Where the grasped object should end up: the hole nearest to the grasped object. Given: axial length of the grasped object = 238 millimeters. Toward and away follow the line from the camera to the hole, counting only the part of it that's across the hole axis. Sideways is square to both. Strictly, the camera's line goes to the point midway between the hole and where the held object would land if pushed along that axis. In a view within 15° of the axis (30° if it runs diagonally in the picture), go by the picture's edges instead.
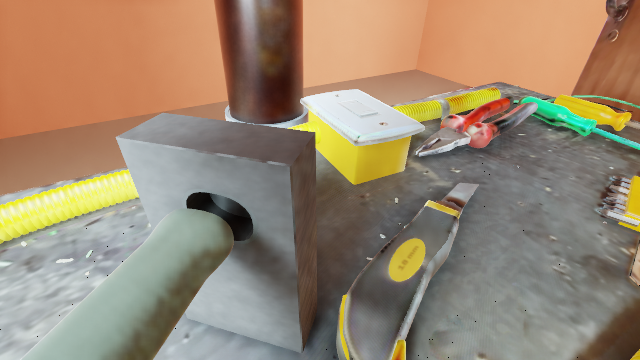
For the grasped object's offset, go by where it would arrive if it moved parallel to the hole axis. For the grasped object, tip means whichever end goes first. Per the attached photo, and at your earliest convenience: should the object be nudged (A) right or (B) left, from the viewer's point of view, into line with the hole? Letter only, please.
A
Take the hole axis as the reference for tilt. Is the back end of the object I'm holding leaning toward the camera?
Yes.
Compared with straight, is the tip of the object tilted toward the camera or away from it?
The tip is tilted 6.9° away from the camera.
